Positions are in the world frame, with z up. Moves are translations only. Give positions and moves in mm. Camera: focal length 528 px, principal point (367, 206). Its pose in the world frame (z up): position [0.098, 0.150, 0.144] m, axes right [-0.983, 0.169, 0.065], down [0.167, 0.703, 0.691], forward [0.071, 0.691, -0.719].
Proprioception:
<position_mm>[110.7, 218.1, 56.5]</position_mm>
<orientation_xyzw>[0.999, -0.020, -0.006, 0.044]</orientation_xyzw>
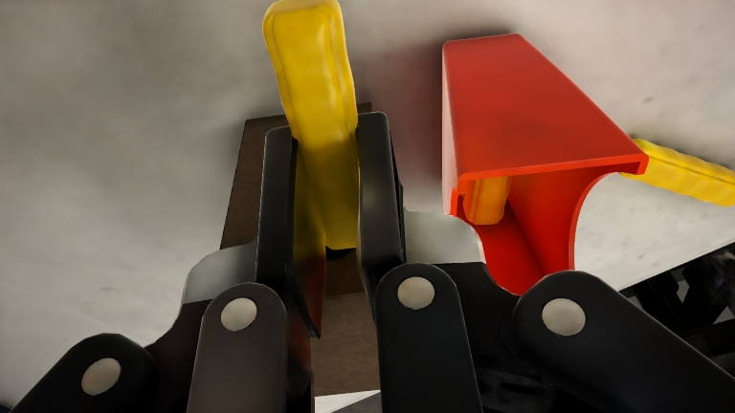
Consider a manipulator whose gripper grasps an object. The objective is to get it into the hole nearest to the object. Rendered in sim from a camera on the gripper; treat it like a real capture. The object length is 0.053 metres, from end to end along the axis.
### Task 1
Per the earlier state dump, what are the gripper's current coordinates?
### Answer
[110.7, 218.1, 56.5]
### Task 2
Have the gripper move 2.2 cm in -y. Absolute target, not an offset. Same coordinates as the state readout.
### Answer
[110.7, 196.1, 56.5]
